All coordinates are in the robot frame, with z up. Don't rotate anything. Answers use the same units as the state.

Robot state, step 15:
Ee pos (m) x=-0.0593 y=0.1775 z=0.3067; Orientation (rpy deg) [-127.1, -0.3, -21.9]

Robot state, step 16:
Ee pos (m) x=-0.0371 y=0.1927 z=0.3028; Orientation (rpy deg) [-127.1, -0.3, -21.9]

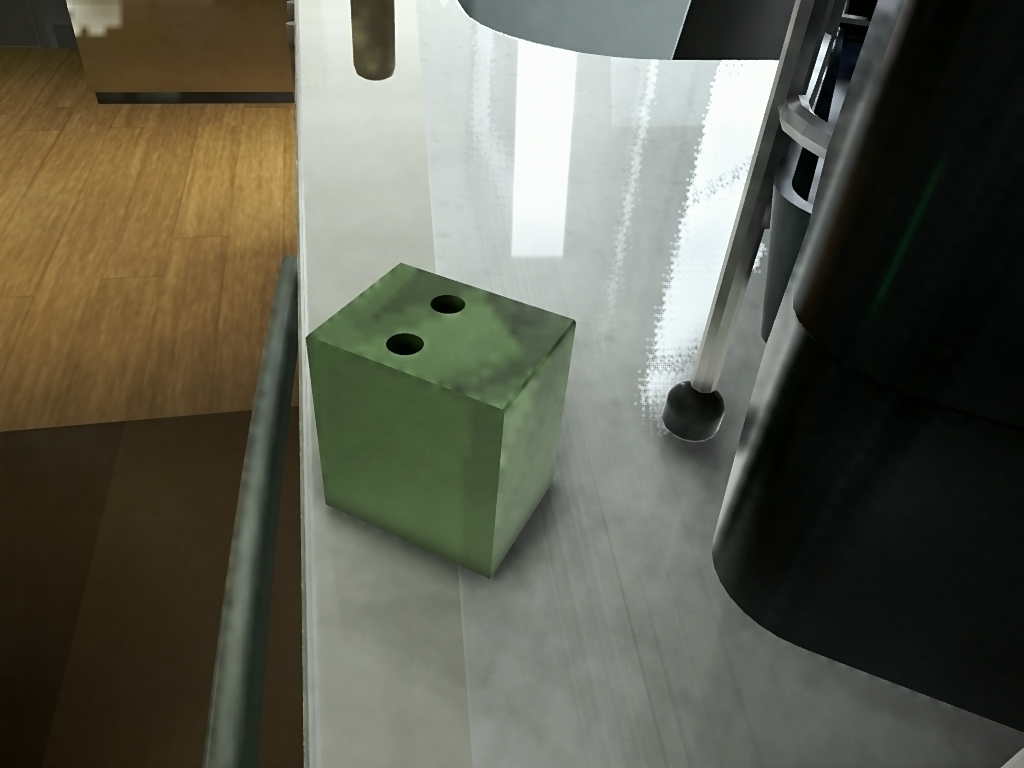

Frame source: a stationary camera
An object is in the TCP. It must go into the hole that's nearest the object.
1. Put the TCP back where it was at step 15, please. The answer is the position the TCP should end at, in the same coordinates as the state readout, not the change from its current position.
x=-0.0593 y=0.1775 z=0.3067
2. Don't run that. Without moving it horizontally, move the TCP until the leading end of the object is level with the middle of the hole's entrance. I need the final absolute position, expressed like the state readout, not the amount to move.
x=-0.0371 y=0.1927 z=0.2573
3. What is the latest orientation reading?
[-127.1, -0.3, -21.9]
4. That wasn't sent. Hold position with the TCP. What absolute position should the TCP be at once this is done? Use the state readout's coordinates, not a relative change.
x=-0.0371 y=0.1927 z=0.3028
